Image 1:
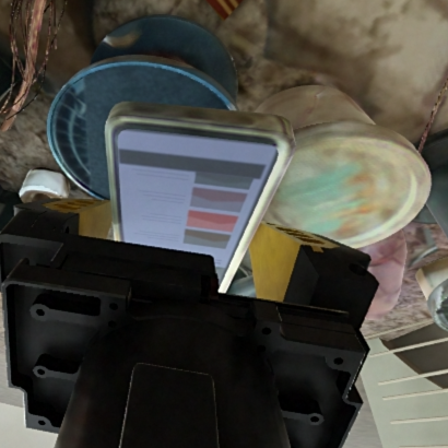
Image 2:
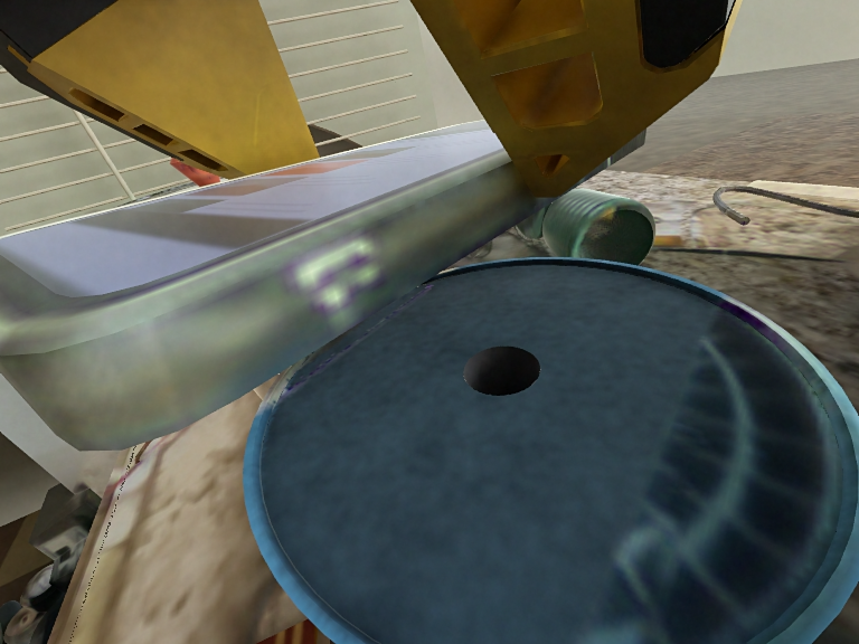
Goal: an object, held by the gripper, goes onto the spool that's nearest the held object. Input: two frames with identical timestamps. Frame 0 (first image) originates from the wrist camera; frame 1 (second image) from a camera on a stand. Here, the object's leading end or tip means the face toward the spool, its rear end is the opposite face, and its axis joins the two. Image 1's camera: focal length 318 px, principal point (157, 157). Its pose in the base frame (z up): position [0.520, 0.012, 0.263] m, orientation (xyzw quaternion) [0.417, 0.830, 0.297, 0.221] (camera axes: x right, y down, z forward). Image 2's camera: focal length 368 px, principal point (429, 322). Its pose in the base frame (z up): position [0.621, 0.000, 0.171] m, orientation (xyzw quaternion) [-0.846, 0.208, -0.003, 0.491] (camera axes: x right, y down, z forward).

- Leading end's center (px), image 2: (419, 198)
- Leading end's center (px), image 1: (180, 218)
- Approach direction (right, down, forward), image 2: [0.20, 0.83, 0.52]
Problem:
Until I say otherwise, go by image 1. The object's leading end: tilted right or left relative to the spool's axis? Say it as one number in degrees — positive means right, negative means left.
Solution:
1
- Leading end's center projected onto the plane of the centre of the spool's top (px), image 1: (184, 170)
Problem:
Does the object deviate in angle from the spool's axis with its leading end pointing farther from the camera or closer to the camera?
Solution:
Closer
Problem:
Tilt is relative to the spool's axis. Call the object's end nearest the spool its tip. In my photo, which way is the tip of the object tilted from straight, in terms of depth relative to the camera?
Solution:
Toward the camera
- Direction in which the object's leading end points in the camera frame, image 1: [0.14, -0.72, 0.68]
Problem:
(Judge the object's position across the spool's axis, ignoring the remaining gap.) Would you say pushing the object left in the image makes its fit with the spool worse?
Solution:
No
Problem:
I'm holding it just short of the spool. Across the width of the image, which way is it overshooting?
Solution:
To the right.
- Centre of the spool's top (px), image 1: (144, 150)
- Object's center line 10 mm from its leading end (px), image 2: (413, 159)
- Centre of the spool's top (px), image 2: (499, 367)
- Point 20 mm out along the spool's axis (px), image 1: (140, 171)
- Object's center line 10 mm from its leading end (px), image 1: (179, 232)
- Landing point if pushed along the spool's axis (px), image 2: (445, 319)
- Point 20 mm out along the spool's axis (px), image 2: (490, 302)
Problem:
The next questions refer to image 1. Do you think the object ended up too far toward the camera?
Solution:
No
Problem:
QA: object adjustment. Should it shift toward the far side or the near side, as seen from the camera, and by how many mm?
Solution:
Near side, 14 mm
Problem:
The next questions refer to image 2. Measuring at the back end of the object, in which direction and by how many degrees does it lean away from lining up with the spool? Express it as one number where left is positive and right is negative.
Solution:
-3°
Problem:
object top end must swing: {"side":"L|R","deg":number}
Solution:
{"side":"L","deg":3}
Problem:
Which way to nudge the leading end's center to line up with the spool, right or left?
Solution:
Right
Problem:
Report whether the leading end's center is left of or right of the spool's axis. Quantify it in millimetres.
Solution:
Left, 13 mm
